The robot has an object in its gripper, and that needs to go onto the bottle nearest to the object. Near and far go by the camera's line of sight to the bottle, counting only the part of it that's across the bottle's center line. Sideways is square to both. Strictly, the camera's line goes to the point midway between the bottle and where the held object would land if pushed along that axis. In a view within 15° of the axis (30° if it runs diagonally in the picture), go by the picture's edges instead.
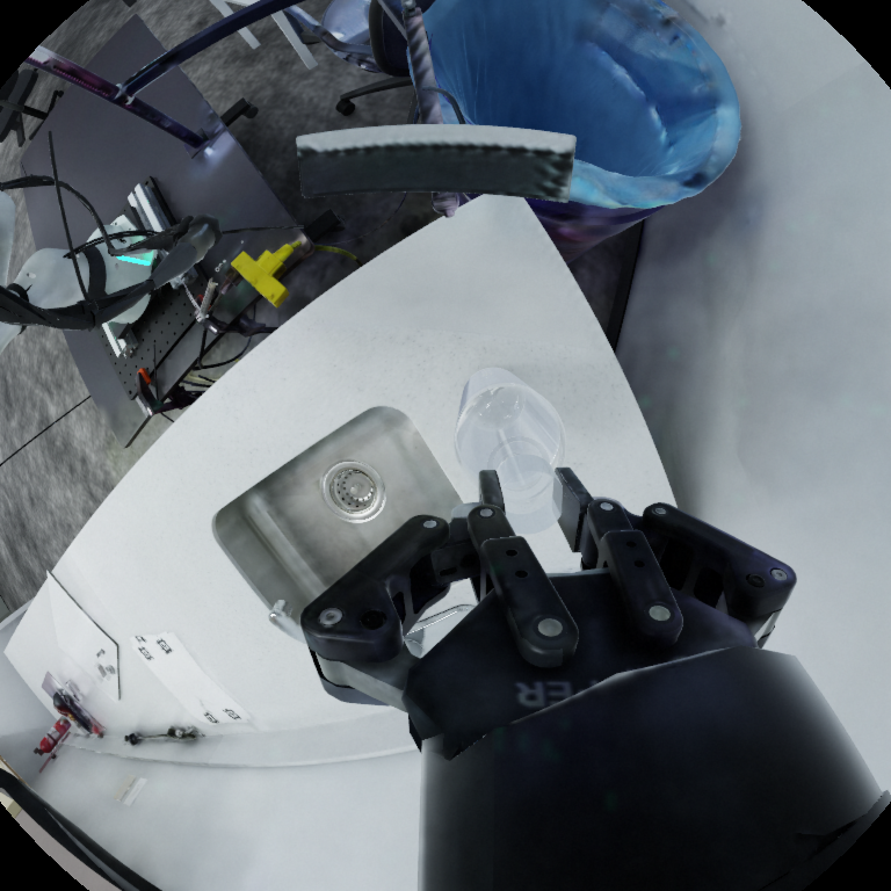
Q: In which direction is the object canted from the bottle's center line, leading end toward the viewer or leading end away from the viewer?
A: Toward
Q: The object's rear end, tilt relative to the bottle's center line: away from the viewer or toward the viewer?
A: Away
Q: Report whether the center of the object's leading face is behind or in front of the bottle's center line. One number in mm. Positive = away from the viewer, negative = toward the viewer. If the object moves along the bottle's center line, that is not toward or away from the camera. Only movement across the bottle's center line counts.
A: -1.8
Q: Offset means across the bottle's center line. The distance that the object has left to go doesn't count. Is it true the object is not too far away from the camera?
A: Yes
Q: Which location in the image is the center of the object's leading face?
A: (523, 485)
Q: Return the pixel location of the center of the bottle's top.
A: (519, 468)
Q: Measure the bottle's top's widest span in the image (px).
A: 64 px
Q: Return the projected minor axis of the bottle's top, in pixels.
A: 60 px
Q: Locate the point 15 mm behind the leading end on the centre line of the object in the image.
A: (529, 501)
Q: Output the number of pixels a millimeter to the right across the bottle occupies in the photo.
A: 1.9
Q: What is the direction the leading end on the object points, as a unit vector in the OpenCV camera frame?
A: [0.02, -0.35, 0.94]
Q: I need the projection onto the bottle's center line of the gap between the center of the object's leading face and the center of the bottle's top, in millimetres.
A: 28.6 mm
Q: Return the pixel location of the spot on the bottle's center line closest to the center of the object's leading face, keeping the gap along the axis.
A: (526, 488)
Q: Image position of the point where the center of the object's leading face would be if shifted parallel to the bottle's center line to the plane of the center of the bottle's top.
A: (517, 465)
